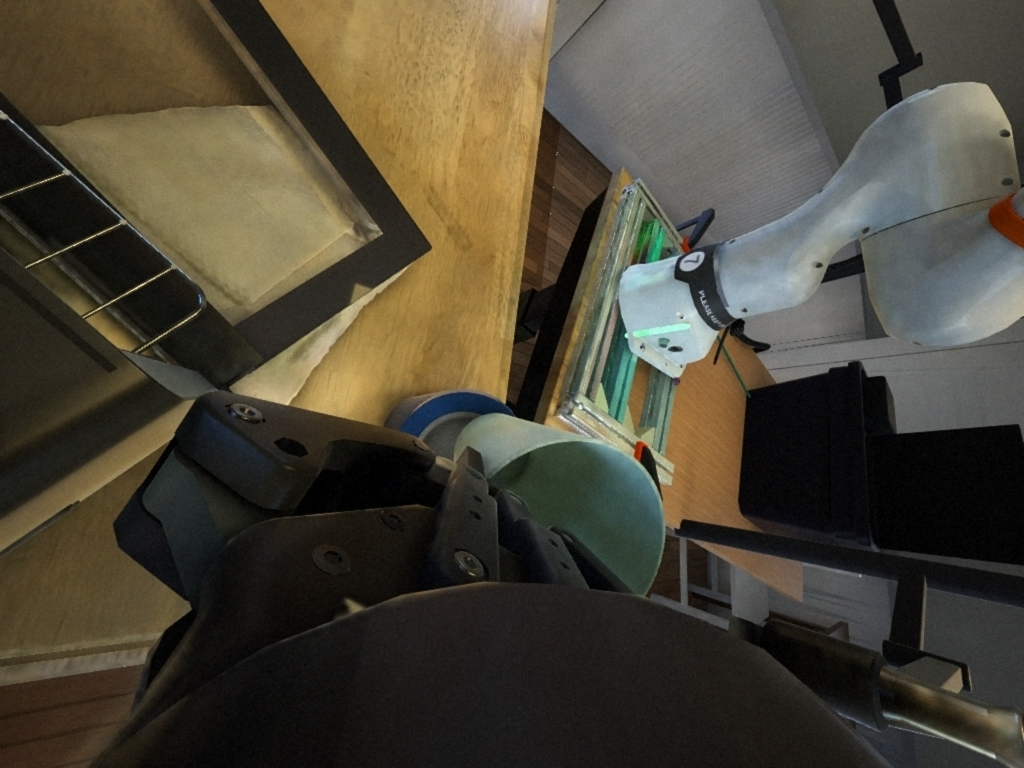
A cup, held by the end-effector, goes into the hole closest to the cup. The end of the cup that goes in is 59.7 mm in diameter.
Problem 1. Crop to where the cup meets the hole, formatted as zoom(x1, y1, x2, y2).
zoom(350, 300, 640, 590)
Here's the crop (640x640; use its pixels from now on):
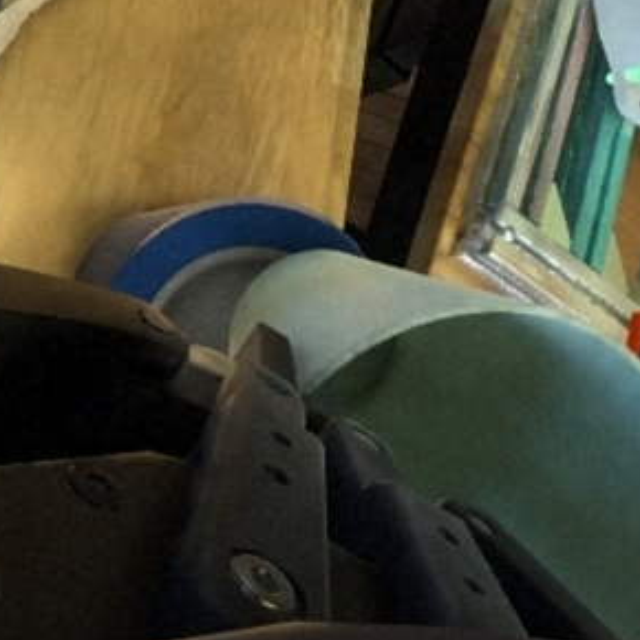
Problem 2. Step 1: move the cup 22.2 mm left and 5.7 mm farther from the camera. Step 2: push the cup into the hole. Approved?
No. Tilt the cup's tail end 7.8° left and 2.7° closer to the camera, pivoting on its leading end. Then make that move, and guide it straight in.
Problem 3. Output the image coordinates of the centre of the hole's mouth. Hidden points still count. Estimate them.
(249, 354)
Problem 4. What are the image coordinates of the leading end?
(315, 333)
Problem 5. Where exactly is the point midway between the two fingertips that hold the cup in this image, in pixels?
(262, 385)
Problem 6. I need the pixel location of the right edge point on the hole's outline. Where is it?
(347, 340)
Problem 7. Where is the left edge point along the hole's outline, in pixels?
(149, 368)
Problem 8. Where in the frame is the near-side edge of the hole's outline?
(237, 257)
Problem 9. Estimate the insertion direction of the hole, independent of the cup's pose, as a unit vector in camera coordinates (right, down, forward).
[-0.12, -0.09, 0.99]
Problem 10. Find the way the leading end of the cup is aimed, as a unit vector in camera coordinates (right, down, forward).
[-0.26, -0.12, 0.96]
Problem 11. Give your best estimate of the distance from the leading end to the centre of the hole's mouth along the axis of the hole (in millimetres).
6.5 mm
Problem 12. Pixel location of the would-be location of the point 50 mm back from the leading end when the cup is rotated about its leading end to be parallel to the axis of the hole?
(330, 385)
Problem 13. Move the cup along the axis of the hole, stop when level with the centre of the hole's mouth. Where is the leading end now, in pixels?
(314, 328)
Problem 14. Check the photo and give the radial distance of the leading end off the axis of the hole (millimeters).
22.9 mm
